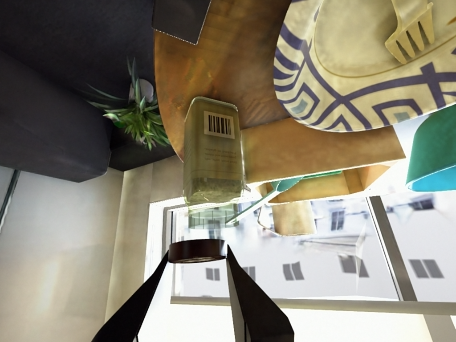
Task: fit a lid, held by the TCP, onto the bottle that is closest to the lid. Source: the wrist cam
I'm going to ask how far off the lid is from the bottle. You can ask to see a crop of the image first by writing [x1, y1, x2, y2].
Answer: [130, 200, 260, 330]
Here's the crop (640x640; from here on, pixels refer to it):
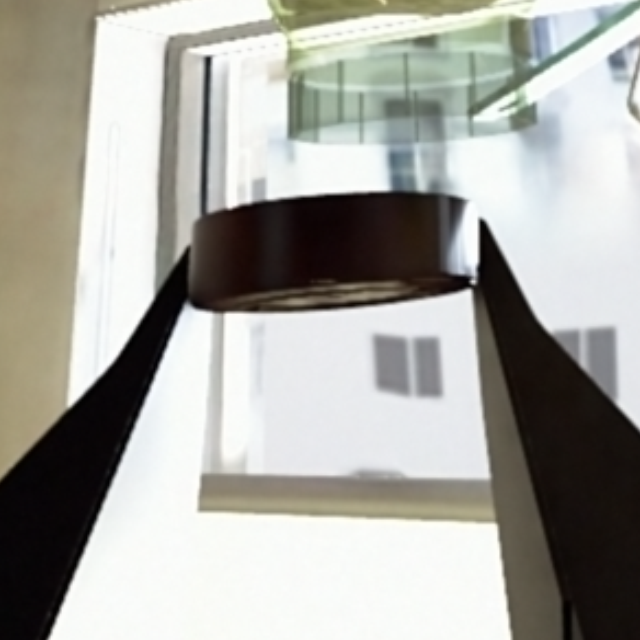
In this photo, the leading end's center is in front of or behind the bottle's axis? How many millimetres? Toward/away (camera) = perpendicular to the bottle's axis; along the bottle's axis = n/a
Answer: Can't tell exactly from this view: somewhere between 9 mm behind and 22 mm behind. I'd look again from closer, or from another side.
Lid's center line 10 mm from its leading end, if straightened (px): (337, 284)
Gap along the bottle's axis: 12 mm
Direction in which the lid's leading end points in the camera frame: [-0.08, -0.88, 0.47]
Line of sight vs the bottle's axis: 84 degrees
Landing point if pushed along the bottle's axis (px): (336, 142)
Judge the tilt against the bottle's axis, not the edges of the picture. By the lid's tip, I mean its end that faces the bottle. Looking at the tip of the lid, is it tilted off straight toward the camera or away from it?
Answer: Away
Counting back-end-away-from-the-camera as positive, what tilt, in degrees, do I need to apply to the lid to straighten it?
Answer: 7 degrees
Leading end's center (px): (336, 216)
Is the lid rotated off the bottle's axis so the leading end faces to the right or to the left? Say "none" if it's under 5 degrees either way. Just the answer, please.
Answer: none
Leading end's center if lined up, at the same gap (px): (415, 209)
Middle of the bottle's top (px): (413, 131)
